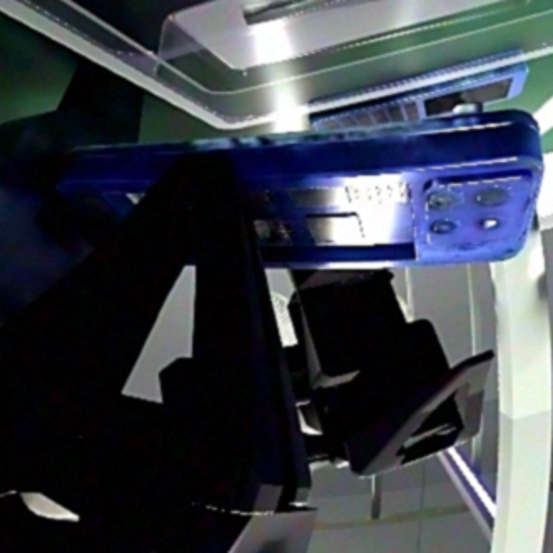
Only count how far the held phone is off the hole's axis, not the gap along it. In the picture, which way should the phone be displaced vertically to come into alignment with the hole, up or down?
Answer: Down

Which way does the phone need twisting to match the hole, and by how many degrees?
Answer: Clockwise, 1.7°

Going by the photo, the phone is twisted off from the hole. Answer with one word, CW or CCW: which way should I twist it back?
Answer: CW

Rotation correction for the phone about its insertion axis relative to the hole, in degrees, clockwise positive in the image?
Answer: +1.7

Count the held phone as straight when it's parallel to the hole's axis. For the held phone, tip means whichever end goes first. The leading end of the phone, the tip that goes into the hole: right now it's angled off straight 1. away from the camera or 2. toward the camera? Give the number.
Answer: 1

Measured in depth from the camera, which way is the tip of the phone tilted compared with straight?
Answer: Away from the camera

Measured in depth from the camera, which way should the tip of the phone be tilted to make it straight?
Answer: Toward the camera

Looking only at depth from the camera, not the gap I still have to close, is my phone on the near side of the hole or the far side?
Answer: It's on the far side.

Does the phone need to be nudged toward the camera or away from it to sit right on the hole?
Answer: Toward it

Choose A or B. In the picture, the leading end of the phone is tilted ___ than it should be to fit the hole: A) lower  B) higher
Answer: B
